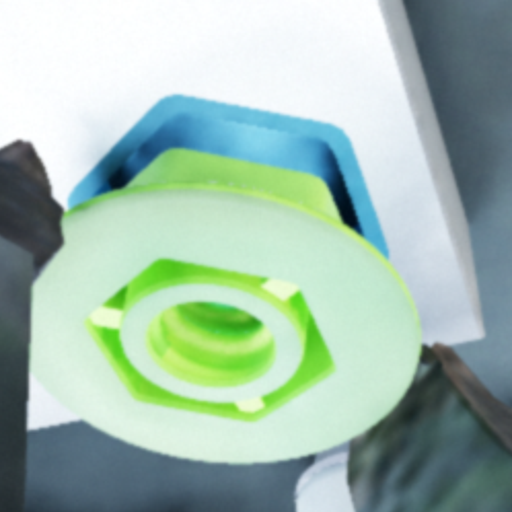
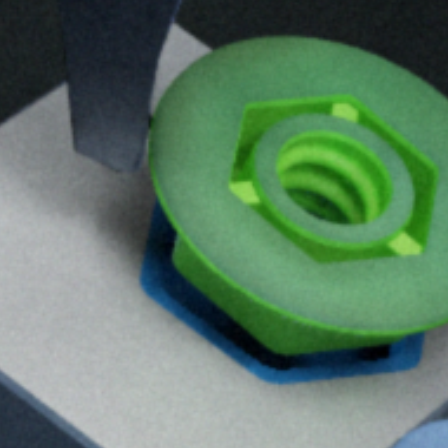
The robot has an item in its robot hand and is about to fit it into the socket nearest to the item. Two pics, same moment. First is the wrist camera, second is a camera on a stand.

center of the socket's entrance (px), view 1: (229, 230)
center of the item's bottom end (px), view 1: (225, 250)
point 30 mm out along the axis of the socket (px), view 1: (196, 470)
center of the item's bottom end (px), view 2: (296, 254)
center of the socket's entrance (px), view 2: (288, 273)
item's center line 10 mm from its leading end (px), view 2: (328, 190)
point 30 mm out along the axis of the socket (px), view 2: (373, 48)
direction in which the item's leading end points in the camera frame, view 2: [-0.26, 0.64, 0.72]
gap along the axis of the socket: 2.9 mm
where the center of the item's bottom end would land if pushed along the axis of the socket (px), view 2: (288, 275)
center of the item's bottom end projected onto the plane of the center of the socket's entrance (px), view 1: (228, 232)

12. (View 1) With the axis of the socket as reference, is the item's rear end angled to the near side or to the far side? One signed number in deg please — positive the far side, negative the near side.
7

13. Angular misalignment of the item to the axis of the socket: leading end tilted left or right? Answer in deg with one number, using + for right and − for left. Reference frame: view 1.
1

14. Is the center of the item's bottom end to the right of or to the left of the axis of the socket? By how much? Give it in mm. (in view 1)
left, 0.1 mm

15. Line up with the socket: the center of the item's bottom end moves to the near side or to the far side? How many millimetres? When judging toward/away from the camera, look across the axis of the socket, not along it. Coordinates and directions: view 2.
far side, 0.2 mm
